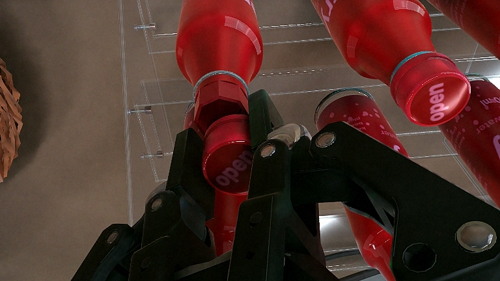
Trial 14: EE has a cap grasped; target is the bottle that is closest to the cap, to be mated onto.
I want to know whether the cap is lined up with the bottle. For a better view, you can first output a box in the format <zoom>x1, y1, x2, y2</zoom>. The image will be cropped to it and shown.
<zoom>170, 50, 320, 200</zoom>
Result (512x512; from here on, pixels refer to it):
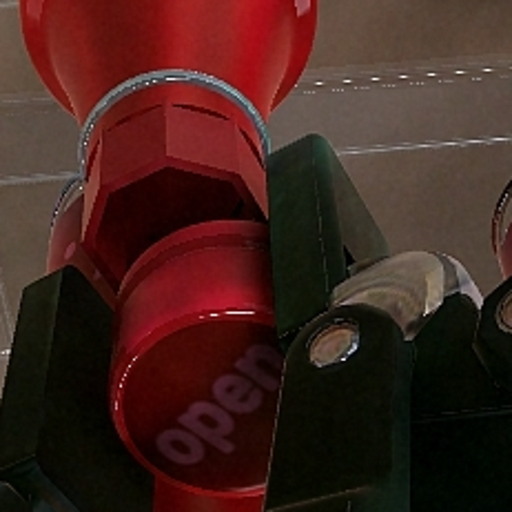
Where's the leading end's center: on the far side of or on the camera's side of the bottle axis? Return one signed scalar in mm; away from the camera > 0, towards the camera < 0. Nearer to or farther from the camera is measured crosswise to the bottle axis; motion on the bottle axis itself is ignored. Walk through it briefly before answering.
Leading end at [232, 323], bottle at [176, 237]
Gap along the axis ≈ 9.0 mm
Pushed straight on, it lands at [228, 278]
Its miss has a component of 44.0 px away from the camera
Scale that way ≈ 6.34 px/mm
Offset = 44.0 / 6.34 = 6.9 mm
Answer: 6.9
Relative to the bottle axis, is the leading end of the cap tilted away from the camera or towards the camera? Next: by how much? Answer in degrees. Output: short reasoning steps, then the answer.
If it were straight, the cap would be seen about 39° from end-on
It's seen about 34° from end-on
Its tail end leans 39 - 34 = 5° towards the camera, so its leading end points away from the camera
Answer: 5° away
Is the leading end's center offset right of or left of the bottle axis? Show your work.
Leading end at [232, 323], bottle at [176, 237]
Gap along the axis ≈ 9.0 mm
Pushed straight on, it lands at [228, 278]
Its miss has a component of 49.6 px right
Scale that way ≈ 7.85 px/mm
Offset = 49.6 / 7.85 = 6.3 mm
Answer: right
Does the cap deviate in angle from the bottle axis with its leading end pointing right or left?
right
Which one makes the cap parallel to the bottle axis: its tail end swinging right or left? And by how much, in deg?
4° right
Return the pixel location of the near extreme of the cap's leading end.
[228, 219]
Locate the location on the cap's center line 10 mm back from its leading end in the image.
[230, 370]
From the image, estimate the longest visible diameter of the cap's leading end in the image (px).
235
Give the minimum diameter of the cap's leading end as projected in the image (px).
196
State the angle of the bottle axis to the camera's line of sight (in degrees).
36
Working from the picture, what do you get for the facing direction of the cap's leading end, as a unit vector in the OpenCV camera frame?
[-0.01, -0.55, 0.84]
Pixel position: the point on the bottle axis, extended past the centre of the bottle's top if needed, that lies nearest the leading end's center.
[177, 281]
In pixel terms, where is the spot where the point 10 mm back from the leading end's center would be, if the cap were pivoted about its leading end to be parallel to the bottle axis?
[236, 376]
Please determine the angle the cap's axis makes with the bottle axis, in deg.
7
